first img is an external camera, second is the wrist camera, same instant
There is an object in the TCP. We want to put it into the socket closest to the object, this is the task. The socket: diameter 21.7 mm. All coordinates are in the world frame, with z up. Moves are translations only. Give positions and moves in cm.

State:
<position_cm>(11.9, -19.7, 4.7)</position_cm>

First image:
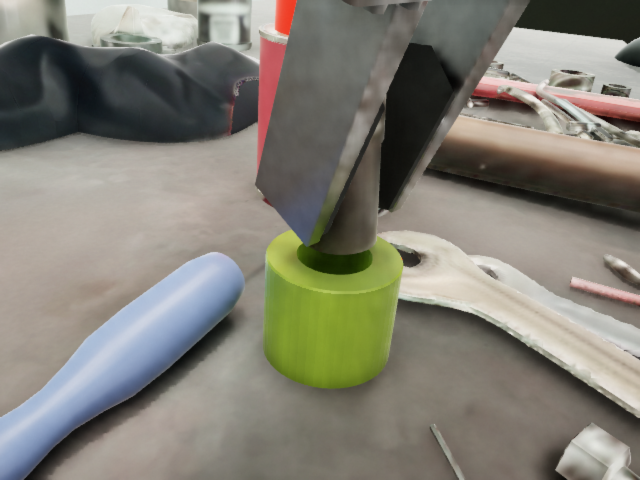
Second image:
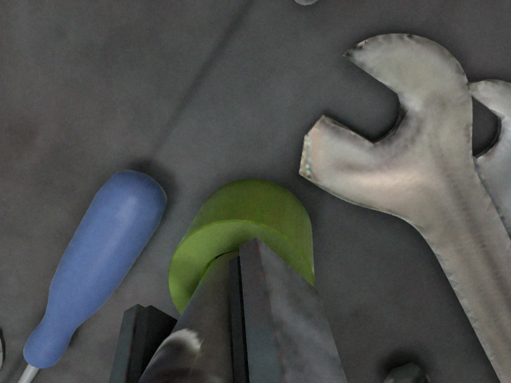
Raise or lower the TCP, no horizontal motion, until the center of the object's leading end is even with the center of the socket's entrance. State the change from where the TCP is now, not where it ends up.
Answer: (0.0, 0.0, -0.4)
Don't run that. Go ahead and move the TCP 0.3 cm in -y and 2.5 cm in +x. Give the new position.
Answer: (14.4, -20.0, 4.7)
